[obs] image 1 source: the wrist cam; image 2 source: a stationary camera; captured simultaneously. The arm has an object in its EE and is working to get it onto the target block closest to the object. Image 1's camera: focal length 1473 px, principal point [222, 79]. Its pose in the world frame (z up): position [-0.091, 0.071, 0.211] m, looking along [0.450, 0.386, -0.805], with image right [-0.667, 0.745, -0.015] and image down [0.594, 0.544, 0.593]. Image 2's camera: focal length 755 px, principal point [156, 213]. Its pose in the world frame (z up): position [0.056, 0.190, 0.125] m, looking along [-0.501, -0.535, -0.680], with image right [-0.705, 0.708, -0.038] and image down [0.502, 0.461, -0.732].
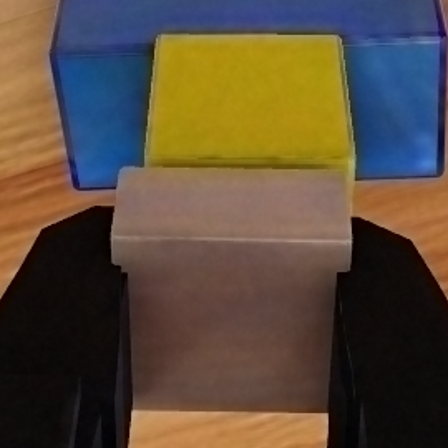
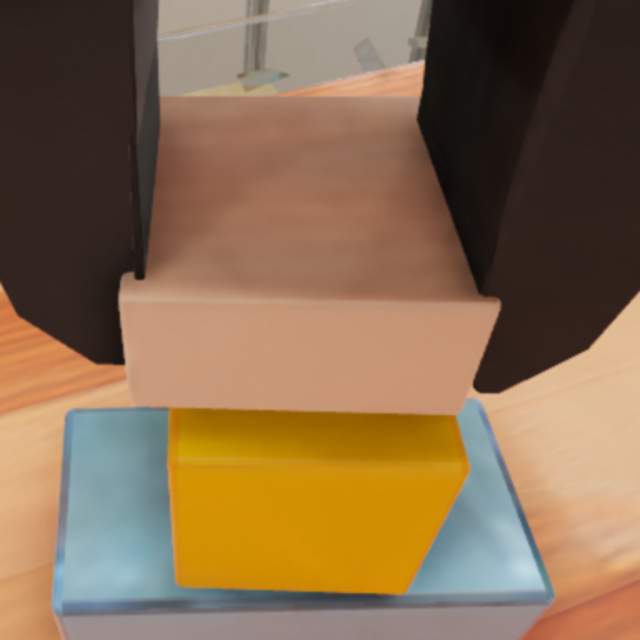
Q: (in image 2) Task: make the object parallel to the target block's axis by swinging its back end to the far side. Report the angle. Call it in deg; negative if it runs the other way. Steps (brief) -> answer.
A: Leading end at [282, 292]
10 mm back along its center line: [290, 219]
If it were straight, that would be at [290, 222]
The difference has a component of 3.0 px to the far side
At about 7.21 px/mm, that's 3.0 / 7.21 = 0.4 mm
Its back end leans asin(0.4 / 10) = 2° that way, so its leading end points to the near side
=> -2
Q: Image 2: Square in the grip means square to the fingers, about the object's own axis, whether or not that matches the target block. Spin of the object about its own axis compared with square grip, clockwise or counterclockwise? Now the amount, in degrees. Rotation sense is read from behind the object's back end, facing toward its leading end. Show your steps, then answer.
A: Across its leading end, its midline runs from [141, 289] to [427, 294]
Square in the fingers, that would run from [141, 289] to [427, 294]
So it's rolled about 0°
=> 0°
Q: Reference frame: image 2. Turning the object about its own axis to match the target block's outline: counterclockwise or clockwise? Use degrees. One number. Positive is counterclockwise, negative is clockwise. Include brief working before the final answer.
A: Across its leading end, its midline runs from [141, 289] to [427, 294]
Matched to the target block, that would run from [141, 290] to [426, 293]
So it's rolled about 1° clockwise
=> 1
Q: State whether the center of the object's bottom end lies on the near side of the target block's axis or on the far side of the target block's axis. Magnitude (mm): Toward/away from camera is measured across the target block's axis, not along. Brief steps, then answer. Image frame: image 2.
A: Image 2: leading end at [282, 292], target block at [303, 339]
Image 1: leading end at [231, 254], target block at [249, 240]
Let g be the gap along the axis, d the offset away from image 2's camera, and s the offset to the right in image 2
s ≈ -2.8 mm
In image 2 it looks 4.4 mm out along the axis: 0.62 g + 0.78 d + 0.02 s = 4.4
In image 1 it looks 1.8 mm out along the axis: 0.68 g - 0.72 d + 0.14 s = 1.8
Solving: g = 5.0 mm, d = 1.7 mm
=> Far side, 1.7 mm
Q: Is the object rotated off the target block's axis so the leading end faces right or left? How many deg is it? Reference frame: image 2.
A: Right, 1°
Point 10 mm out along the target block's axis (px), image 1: [249, 292]
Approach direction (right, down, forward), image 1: [0.02, -0.59, 0.81]
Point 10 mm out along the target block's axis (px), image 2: [313, 275]
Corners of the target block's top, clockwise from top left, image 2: [173, 240], [411, 242], [476, 472], [164, 465]
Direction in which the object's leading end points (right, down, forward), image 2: [0.04, 0.76, 0.65]
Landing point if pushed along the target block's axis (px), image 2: [279, 323]
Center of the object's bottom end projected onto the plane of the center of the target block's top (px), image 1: [232, 229]
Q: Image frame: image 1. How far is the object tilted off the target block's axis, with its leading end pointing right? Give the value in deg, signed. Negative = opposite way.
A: 0
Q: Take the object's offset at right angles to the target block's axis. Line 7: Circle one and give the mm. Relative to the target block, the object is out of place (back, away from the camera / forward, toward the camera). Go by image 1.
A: Forward, toward the camera, 2.2 mm
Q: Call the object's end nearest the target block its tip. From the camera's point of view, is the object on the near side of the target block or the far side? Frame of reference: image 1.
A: The near side.
